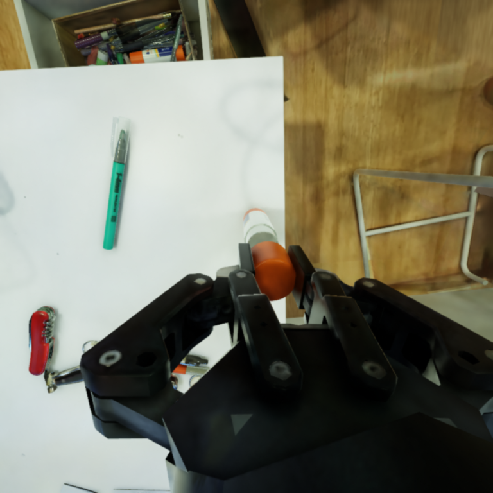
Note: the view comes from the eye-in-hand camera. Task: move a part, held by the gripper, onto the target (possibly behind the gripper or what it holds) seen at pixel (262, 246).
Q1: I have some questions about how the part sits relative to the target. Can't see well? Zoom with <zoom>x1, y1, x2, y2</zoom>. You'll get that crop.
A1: <zoom>230, 210, 330, 310</zoom>
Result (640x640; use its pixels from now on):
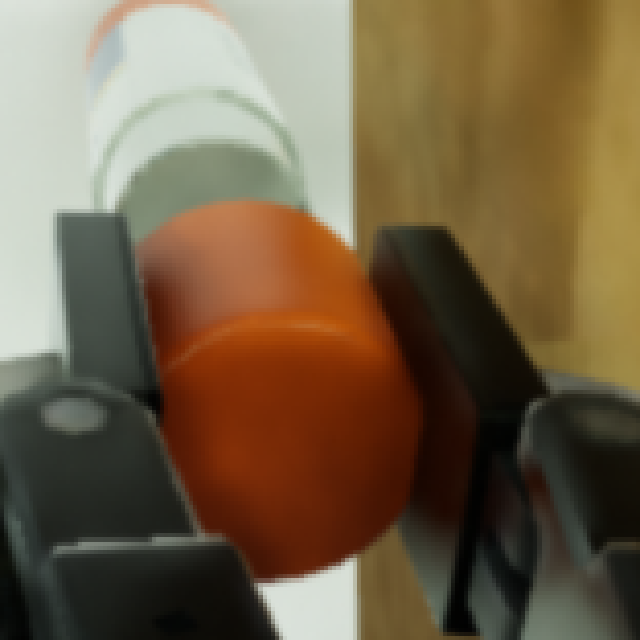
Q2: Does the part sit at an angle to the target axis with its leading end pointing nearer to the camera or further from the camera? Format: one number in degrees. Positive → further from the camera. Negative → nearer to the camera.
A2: -6.4
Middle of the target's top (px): [211, 236]
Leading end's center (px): [237, 326]
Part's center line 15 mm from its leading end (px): [258, 399]
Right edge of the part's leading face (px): [371, 289]
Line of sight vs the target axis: 18.0 deg
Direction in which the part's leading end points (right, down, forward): [-0.06, -0.40, 0.92]
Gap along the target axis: 32 mm
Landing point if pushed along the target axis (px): [210, 232]
